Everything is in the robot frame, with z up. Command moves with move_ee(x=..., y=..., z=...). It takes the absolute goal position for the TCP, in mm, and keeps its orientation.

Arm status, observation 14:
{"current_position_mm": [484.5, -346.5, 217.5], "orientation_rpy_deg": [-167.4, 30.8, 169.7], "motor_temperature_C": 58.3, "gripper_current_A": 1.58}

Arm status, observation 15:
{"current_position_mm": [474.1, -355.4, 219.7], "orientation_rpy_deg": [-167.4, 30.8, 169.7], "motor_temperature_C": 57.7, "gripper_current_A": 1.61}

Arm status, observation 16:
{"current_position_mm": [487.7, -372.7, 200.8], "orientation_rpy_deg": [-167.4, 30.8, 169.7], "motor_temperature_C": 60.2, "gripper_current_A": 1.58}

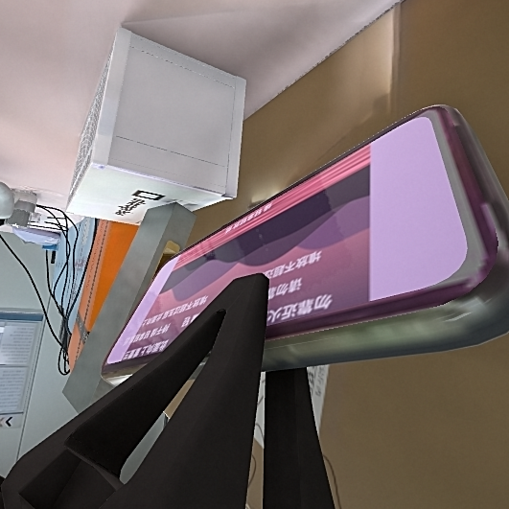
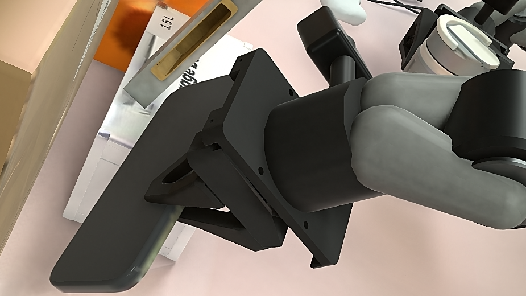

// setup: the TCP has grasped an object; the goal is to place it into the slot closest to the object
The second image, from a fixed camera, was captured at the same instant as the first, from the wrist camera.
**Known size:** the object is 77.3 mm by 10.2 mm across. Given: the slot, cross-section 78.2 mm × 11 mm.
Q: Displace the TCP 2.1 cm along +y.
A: move_ee(x=487.7, y=-351.7, z=200.8)
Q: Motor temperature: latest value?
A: 60.2 C
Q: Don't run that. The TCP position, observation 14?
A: [484.5, -346.5, 217.5]
